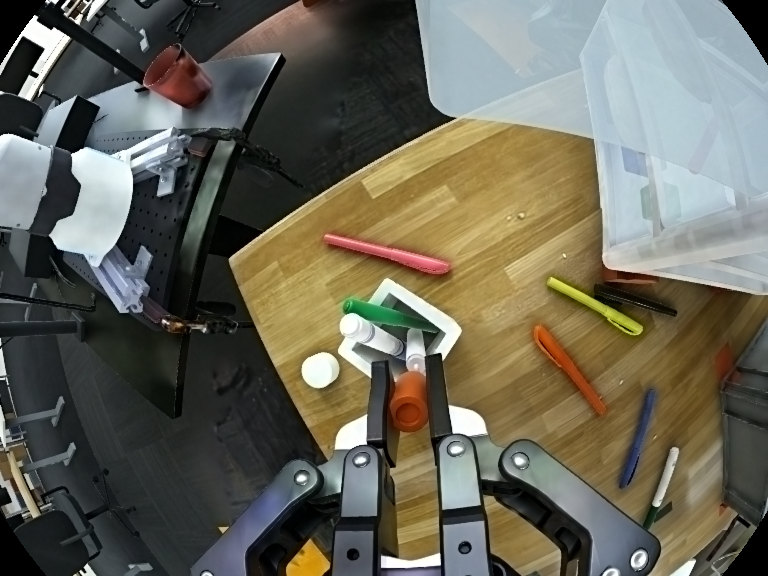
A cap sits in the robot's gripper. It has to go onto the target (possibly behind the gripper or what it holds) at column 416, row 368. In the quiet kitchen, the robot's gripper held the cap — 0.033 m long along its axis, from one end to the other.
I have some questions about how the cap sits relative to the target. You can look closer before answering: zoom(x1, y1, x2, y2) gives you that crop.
zoom(360, 310, 460, 410)
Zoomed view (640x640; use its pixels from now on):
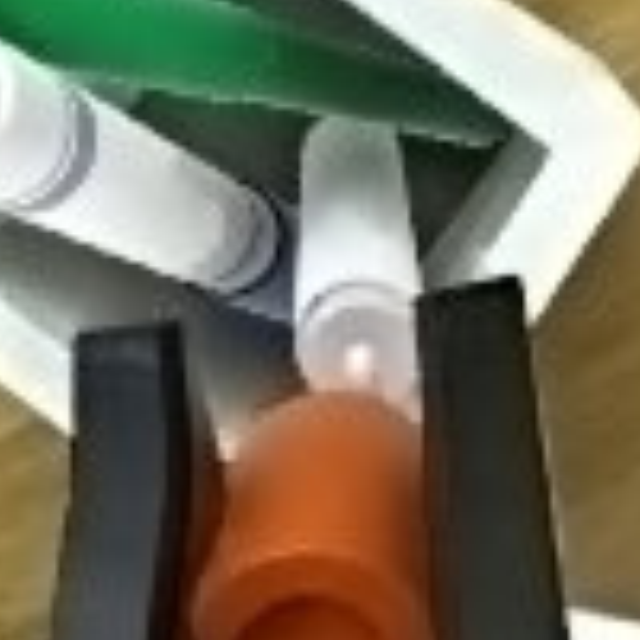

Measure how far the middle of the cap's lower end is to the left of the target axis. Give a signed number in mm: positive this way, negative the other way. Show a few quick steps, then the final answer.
Leading end at (335, 496), target at (360, 374)
Gap along the axis ≈ 59.9 mm
Pushed straight on, it lands at (380, 335)
Its miss has a component of 19.5 px to the right
Scale that way ≈ 9.93 px/mm
Offset = 19.5 / 9.93 = 2.0 mm
So: -2.0

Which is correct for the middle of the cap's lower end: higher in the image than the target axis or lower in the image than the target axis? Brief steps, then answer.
Leading end at (335, 496), target at (360, 374)
Gap along the axis ≈ 59.9 mm
Pushed straight on, it lands at (380, 335)
Its miss has a component of 40.0 px toward the top of the picture
Scale that way ≈ 9.65 px/mm
Offset = 40.0 / 9.65 = 4.1 mm
So: Higher

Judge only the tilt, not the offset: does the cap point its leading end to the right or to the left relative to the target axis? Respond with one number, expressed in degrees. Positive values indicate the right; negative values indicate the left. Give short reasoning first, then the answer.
Leading end at (335, 496)
20 mm back along its center line: (321, 591)
If it were straight, that would be at (310, 585)
The difference has a component of 11.1 px to the right
At about 16.46 px/mm, that's 11.1 / 16.46 = 0.7 mm
Its tail end leans asin(0.7 / 20) = 2° that way, so its leading end points to the left
So: -2

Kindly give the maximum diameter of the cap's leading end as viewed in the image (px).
224 px

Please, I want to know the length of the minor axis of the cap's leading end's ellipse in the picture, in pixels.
210 px

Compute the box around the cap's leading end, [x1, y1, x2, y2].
[224, 390, 447, 600]

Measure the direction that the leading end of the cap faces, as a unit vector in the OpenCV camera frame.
[0.13, 0.03, 0.99]

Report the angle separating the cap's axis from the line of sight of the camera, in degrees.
17°
